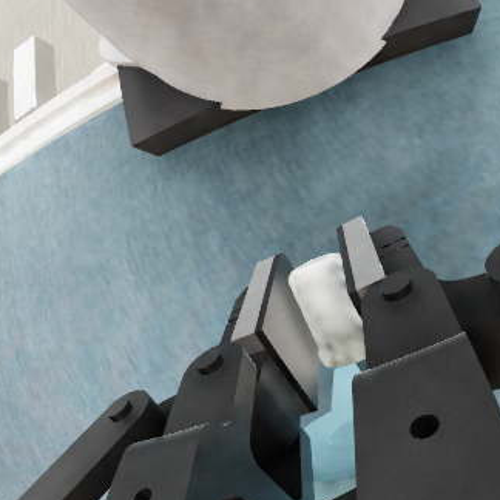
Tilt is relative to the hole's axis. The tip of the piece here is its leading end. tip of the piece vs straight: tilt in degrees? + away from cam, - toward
+10°

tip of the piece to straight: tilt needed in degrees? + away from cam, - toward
-10°

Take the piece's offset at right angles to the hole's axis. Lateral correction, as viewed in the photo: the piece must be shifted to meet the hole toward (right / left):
Left

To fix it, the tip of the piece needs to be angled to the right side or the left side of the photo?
It needs to be angled to the left side.

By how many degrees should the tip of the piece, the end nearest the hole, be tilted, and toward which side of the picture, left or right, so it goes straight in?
2° to the left

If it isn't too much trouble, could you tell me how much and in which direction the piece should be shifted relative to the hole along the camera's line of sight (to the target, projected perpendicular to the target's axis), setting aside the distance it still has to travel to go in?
10 mm away from the camera

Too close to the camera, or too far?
Too close.

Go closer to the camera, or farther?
Farther.
